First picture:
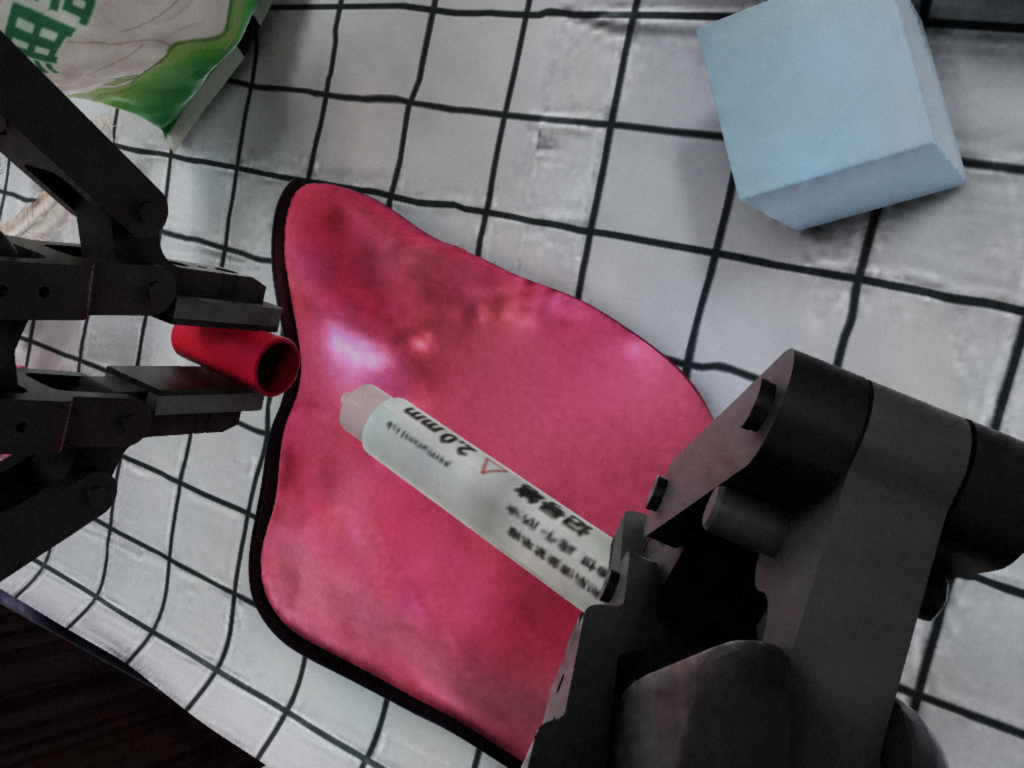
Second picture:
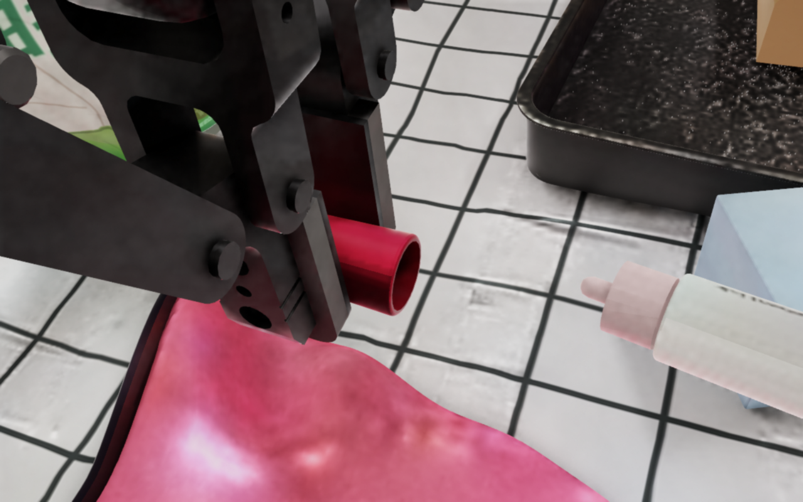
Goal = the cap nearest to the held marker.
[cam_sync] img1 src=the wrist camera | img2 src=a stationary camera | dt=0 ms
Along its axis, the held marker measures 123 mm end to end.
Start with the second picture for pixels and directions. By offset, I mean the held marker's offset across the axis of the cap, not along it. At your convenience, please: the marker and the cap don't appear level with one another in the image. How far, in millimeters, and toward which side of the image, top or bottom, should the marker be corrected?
Toward the bottom, 6.9 mm

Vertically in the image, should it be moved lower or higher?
Lower

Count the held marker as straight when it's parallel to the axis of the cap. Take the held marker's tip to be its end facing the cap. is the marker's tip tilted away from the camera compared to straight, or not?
yes

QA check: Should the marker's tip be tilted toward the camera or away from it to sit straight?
The tip should be tilted 9° toward the camera.

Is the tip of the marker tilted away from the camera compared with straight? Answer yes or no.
yes

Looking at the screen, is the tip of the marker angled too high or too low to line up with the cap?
Too high

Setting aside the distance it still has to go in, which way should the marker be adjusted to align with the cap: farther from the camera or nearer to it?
Farther

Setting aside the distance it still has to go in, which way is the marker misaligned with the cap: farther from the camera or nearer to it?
Nearer
